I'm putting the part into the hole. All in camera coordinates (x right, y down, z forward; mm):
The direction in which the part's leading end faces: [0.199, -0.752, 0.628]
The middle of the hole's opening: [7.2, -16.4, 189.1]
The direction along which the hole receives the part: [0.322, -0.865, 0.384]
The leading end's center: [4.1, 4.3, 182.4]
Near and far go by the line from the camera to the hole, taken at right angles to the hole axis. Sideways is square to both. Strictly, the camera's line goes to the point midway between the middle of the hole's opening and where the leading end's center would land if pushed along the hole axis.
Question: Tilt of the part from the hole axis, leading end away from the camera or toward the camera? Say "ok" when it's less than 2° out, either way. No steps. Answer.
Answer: Away
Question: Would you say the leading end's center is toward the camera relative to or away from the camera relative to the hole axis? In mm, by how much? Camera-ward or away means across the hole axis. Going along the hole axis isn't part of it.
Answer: Away, 2 mm
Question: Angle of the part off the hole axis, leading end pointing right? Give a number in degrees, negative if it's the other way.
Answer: -5
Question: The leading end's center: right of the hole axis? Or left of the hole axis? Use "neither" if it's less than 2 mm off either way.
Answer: Right
